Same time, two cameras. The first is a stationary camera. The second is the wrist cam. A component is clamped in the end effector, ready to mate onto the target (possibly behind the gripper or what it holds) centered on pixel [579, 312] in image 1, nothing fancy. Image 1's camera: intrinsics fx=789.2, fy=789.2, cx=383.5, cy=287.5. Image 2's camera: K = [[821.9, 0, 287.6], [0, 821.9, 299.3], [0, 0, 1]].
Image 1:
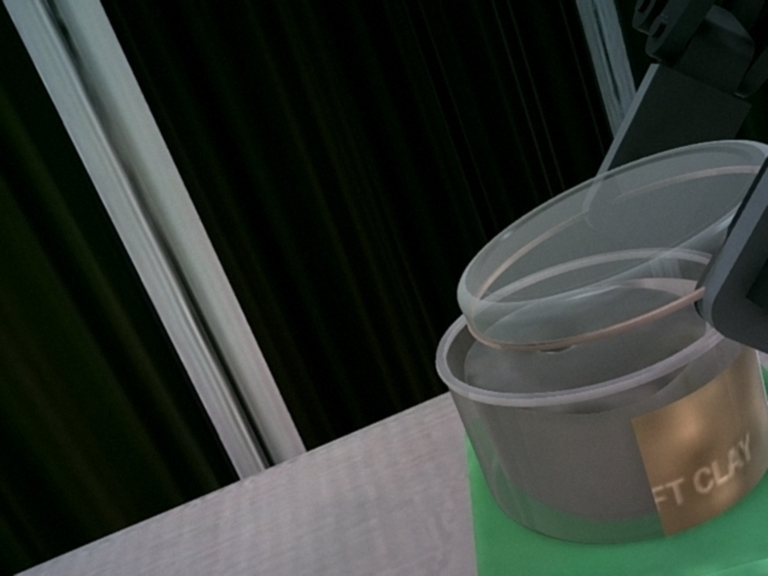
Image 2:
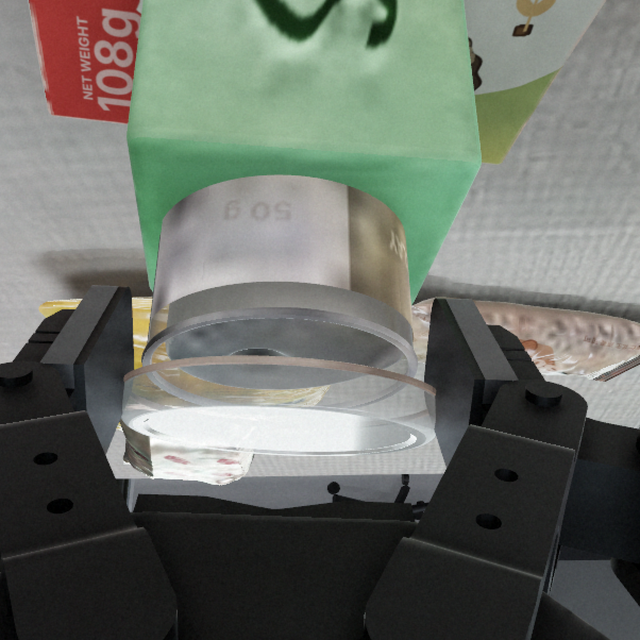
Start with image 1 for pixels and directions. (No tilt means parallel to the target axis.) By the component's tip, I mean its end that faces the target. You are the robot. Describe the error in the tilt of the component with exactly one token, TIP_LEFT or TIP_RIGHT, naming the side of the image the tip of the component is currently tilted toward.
TIP_RIGHT

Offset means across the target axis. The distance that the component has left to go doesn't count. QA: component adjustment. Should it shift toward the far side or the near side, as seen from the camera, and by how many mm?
Near side, 1.7 mm

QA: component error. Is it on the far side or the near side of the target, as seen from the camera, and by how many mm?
Far side, 1.7 mm

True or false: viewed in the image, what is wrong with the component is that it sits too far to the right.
True
